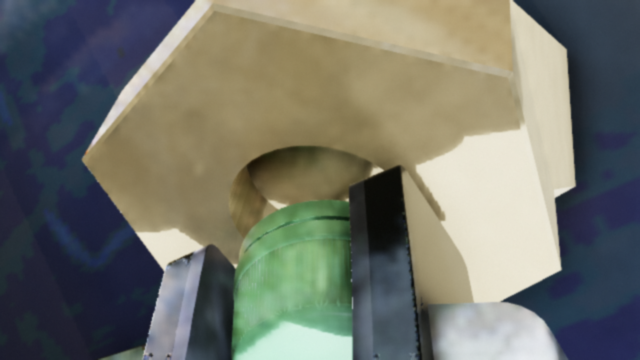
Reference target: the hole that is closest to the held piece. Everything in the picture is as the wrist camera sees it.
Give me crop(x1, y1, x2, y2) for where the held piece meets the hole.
crop(140, 20, 480, 360)
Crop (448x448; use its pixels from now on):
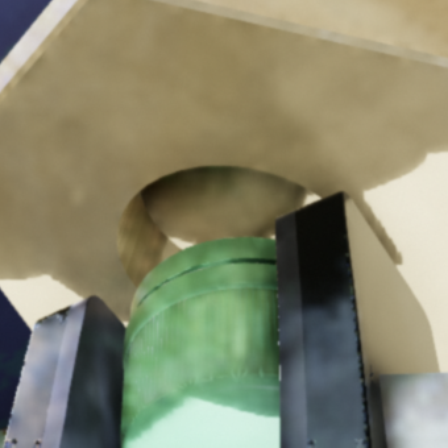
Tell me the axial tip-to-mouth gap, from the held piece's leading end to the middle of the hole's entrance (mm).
8
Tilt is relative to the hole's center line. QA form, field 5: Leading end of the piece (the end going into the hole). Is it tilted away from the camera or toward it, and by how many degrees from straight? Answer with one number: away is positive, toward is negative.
2°
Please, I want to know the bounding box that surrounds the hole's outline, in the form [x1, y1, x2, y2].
[117, 166, 361, 339]
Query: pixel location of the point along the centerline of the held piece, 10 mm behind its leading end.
(245, 388)
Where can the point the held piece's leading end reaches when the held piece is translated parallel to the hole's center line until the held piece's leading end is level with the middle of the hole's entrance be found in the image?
(253, 263)
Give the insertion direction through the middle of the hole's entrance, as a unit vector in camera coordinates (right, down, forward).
[0.16, -0.68, 0.72]
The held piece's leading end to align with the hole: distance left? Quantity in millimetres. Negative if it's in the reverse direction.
+2
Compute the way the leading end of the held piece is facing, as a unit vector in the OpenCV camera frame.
[-0.02, -0.68, 0.73]
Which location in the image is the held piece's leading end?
(243, 315)
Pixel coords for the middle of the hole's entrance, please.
(237, 260)
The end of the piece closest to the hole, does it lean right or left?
It leans left.
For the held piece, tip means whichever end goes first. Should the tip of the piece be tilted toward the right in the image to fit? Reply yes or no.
yes
